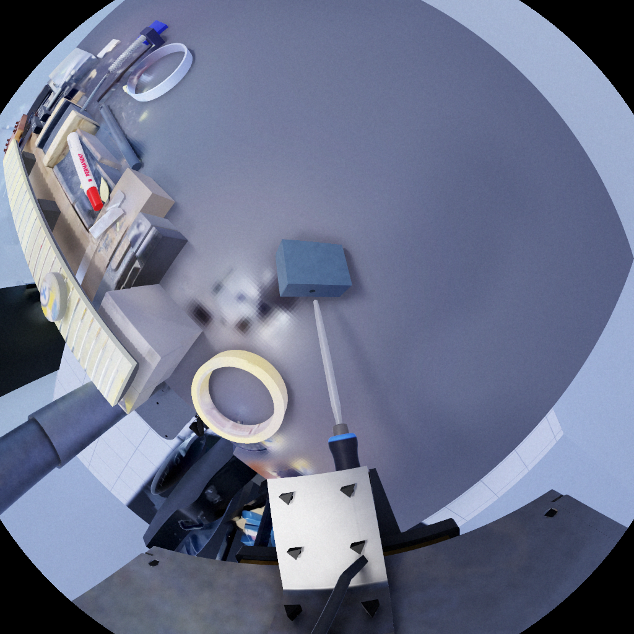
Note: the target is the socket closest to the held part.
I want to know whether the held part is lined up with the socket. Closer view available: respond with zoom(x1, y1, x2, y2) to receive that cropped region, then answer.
zoom(270, 260, 370, 360)
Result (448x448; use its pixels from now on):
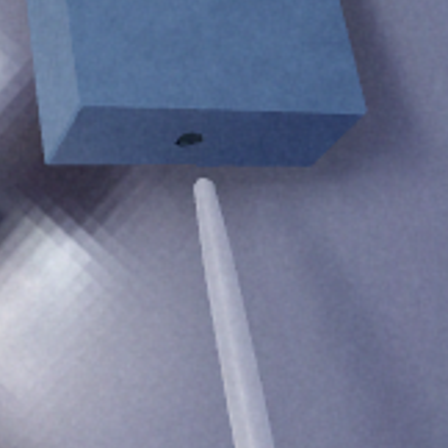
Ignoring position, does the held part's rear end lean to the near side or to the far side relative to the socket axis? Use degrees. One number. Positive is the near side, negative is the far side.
10
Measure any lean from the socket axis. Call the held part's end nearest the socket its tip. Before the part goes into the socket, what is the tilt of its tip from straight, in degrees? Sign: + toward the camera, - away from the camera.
-10°
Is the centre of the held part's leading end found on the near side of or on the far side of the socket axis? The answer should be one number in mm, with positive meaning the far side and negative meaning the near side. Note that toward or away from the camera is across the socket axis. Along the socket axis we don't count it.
-0.6
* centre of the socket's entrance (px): [191, 139]
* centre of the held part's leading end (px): [202, 183]
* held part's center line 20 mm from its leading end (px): [222, 286]
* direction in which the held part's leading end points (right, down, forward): [-0.17, -0.86, 0.48]
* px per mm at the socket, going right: 5.7
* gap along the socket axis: 8.8 mm
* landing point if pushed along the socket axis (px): [194, 137]
